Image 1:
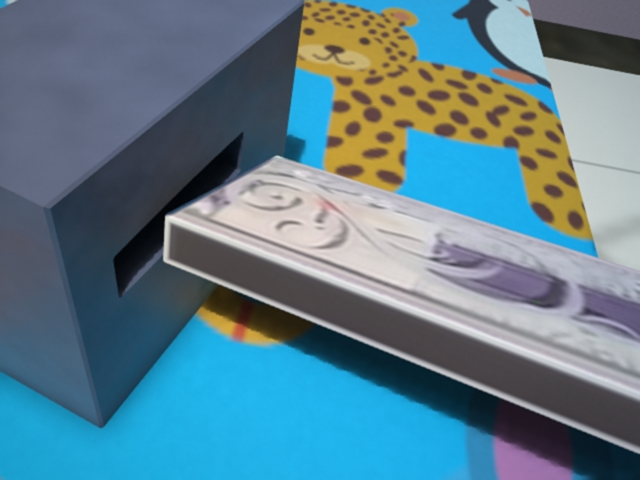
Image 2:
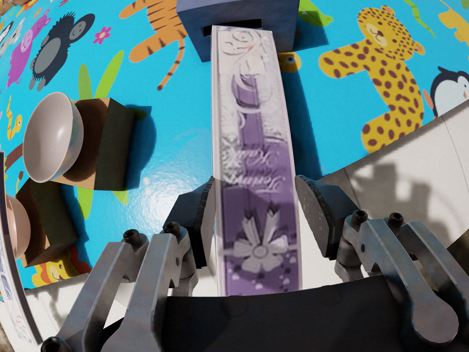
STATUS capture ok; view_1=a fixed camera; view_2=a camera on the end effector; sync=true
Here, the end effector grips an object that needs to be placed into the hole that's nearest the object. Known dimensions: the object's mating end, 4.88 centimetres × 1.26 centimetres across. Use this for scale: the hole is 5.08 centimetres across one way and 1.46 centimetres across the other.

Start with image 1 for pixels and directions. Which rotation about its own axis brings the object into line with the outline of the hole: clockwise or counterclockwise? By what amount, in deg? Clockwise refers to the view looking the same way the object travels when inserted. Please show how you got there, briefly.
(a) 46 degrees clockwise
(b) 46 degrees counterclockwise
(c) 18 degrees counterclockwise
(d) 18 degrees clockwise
Across its leading end, its midline runs from [223, 223] to [228, 179]
Matched to the hole, that would run from [227, 219] to [223, 182]
So it's rolled about 18° clockwise
So: c
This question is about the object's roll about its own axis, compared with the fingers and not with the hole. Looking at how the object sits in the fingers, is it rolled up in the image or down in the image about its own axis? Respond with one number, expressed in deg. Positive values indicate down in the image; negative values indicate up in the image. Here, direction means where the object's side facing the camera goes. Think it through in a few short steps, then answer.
Across its leading end, its midline runs from [223, 223] to [228, 179]
Square in the fingers, that would run from [226, 221] to [225, 181]
So it's rolled about 13° up in the image
So: -13
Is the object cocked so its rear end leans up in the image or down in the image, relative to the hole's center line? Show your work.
Leading end at [225, 201]
50 mm back along its center line: [422, 271]
If it were straight, that would be at [417, 289]
The difference has a component of 17.5 px up in the image
At about 4.53 px/mm, that's 17.5 / 4.53 = 3.9 mm
Its rear end leans asin(3.9 / 50) = 4° that way, so its leading end points down in the image
So: up
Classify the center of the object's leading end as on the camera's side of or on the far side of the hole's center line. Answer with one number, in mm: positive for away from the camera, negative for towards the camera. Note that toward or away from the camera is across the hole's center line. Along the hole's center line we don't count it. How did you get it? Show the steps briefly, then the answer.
Image 1: leading end at [225, 201], hole at [186, 208]
Image 2: leading end at [241, 31], hole at [231, 27]
Let g be the gap along the axis, d the offset away from image 1's camera, and s the offset downward in image 1
s ≈ -5.3 mm
In image 1 it looks 7.7 mm out along the axis: 0.91 g + 0.41 d + 0.01 s = 7.7
In image 2 it looks 7.5 mm across the axis (right is positive): 0.71 d - 0.71 s = 7.5
Solving: g = 6.1 mm, d = 5.3 mm
So: 5.3
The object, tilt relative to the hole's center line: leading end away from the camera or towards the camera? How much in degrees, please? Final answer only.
6 degrees away
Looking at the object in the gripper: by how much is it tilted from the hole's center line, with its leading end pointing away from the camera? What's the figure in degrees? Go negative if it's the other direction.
6
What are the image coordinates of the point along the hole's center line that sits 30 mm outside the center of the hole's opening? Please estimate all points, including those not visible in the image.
[299, 260]
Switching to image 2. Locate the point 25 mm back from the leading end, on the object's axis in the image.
[243, 53]
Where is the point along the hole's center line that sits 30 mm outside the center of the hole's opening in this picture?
[234, 55]
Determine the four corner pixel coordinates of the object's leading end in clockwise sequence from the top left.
[212, 24], [272, 30], [268, 40], [210, 34]
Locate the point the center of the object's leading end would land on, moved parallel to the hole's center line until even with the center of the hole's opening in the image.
[240, 26]
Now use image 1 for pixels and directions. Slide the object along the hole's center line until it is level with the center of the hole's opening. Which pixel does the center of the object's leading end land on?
[204, 192]
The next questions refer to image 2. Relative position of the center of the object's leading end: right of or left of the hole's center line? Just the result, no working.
right
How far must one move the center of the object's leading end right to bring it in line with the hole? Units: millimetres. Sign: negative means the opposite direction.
-7.5
